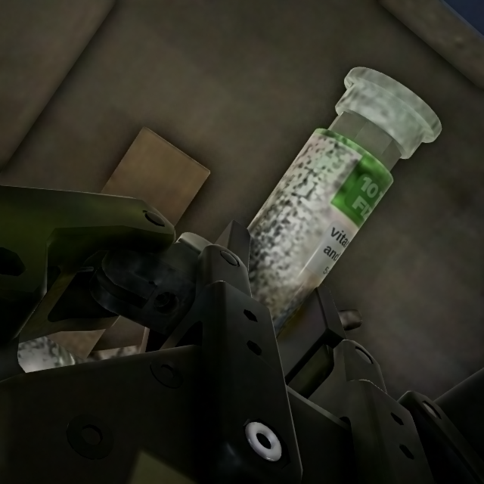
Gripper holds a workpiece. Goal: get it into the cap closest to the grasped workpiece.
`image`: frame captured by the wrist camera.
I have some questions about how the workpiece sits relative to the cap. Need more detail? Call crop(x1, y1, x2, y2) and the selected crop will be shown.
crop(184, 70, 484, 370)
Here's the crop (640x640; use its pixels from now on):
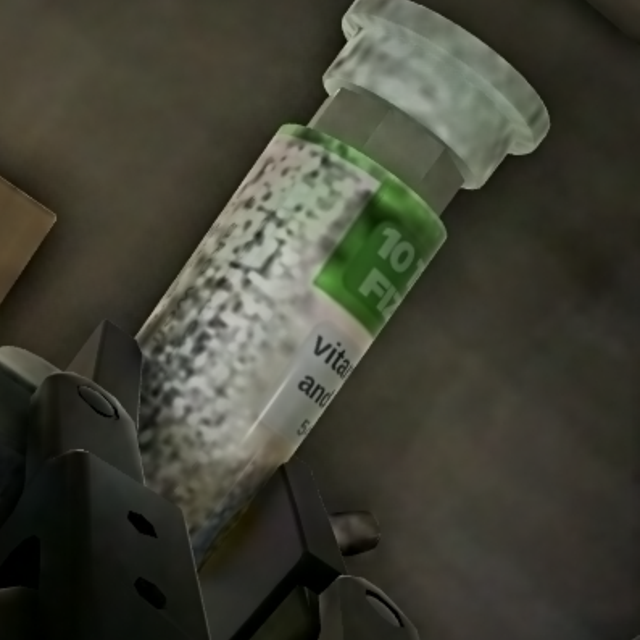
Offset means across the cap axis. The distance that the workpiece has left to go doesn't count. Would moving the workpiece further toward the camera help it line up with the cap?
No
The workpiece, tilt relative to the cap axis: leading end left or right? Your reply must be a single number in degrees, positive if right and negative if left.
-1
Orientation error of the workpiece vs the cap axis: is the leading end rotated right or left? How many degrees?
left, 1°
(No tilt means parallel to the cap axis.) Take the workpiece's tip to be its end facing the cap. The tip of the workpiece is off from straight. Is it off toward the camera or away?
away
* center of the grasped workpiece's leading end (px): [394, 138]
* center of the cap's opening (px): [400, 133]
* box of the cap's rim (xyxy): [326, 76, 476, 187]
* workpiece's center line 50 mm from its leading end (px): [195, 415]
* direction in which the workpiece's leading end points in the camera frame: [0.58, -0.81, -0.04]
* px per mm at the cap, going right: 6.8
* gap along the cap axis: 0.15 cm
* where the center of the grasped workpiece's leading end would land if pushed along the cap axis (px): [400, 129]
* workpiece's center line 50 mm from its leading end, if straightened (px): [191, 410]
